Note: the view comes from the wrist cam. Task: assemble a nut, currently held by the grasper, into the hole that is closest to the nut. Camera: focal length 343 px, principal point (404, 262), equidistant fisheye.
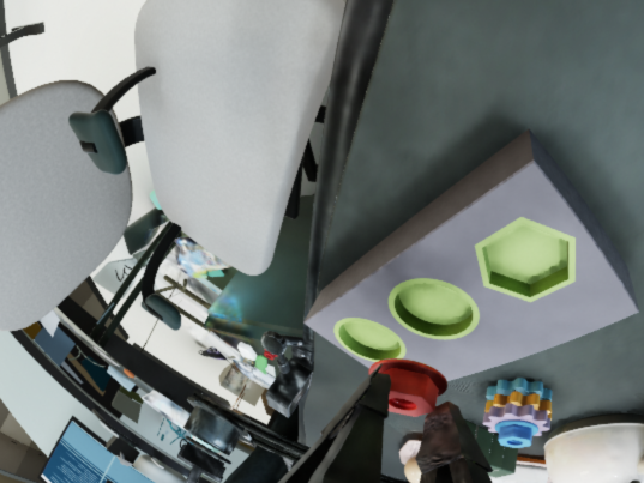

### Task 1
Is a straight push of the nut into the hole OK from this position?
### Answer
No. Swing the nut's tail end 4° to the left, pivoting on its leading end. Shift the nut 2.4 mm to the right and 6.5 mm nearer to the camera. Then guide it straight in.
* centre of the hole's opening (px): (432, 311)
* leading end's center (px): (408, 377)
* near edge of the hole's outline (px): (440, 285)
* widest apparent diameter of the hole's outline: 80 px
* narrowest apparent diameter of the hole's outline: 50 px
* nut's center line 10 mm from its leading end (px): (403, 398)
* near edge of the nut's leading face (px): (413, 359)
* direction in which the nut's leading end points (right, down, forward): [0.20, -0.68, 0.70]
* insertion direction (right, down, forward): [0.26, -0.66, 0.70]
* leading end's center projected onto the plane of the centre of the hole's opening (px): (425, 318)
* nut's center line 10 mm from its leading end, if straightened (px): (402, 397)
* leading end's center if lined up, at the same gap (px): (415, 372)
